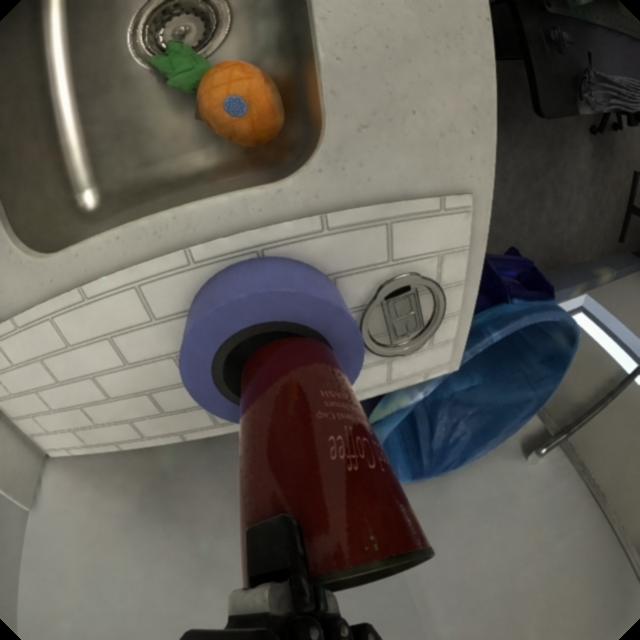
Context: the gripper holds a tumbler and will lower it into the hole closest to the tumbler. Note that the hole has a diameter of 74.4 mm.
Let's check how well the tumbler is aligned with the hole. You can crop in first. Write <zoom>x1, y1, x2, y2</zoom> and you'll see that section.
<zoom>40, 200, 430, 590</zoom>
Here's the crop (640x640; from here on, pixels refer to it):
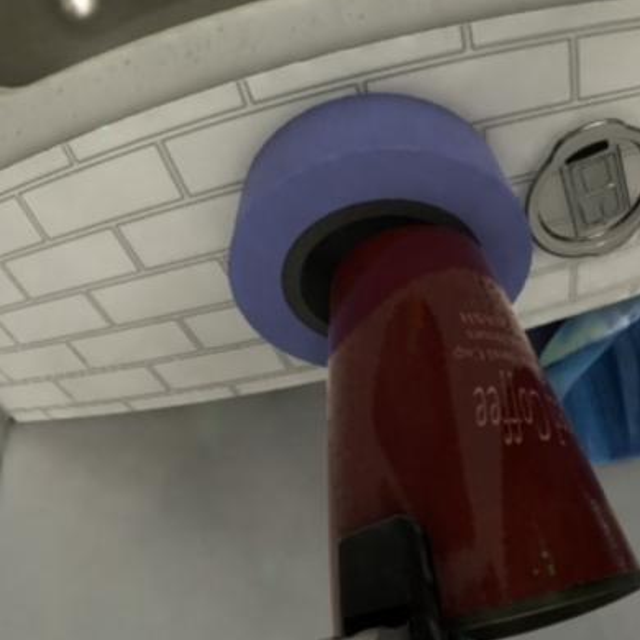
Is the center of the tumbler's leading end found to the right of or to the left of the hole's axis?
Right
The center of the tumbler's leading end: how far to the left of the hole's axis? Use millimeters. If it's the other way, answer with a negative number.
-11.5
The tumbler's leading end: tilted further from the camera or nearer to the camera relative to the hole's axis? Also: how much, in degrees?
1 degree further
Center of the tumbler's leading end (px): (412,287)
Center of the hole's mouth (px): (384,283)
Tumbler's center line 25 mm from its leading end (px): (421,331)
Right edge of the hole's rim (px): (467,267)
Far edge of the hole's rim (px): (395,334)
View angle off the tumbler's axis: 46 degrees
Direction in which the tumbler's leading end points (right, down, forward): [-0.21, -0.56, 0.80]
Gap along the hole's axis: 5.7 mm
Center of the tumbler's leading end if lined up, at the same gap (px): (385,292)
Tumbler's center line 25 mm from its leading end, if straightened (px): (422,331)
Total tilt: 1 degree
